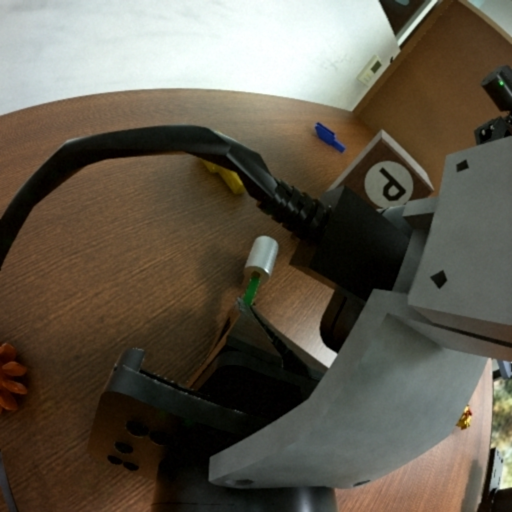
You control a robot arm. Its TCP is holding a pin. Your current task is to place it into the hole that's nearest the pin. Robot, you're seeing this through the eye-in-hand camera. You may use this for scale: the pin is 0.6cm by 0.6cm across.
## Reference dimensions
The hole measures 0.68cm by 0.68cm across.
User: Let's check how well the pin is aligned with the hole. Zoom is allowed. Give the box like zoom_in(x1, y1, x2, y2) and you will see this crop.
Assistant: zoom_in(210, 240, 310, 340)
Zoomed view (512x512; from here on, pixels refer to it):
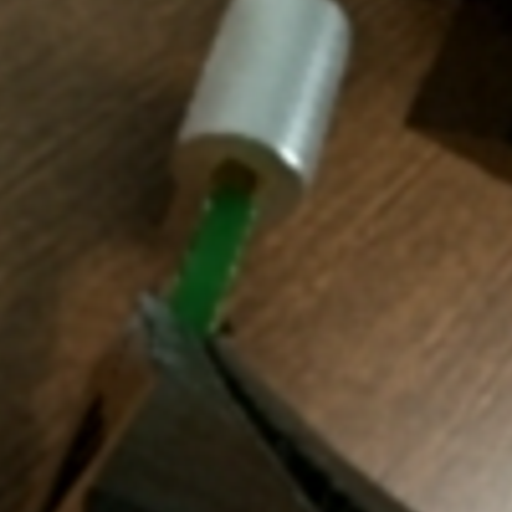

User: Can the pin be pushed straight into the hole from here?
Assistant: Not yet. Swing the pin's back end 5° towards the camera, pivoting on its leading end. Twist it 12° clockwise, as seen from its back end. Shift the pin 3.3 mm towards the camera. Then guide it straight in.

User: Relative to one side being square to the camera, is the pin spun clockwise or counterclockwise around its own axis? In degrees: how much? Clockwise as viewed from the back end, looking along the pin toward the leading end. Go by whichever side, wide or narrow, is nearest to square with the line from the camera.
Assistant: Hard to tell from this view: somewhere between 25° clockwise and 17° counterclockwise. I'd look again from closer, or from another side.

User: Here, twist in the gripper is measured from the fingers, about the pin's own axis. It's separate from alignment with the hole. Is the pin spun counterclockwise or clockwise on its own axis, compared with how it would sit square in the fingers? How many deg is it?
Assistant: Hard to tell from this view: probably between 12° clockwise and 29° counterclockwise. A closer look or another angle would help.
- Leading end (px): [234, 196]
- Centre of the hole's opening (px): [237, 179]
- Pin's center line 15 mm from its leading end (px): [198, 290]
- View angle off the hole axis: 51°
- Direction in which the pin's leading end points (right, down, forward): [0.29, -0.74, 0.61]
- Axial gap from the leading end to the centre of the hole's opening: 0.2 mm
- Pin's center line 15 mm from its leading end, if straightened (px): [203, 286]
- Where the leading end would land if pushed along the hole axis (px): [234, 194]
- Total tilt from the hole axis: 5°
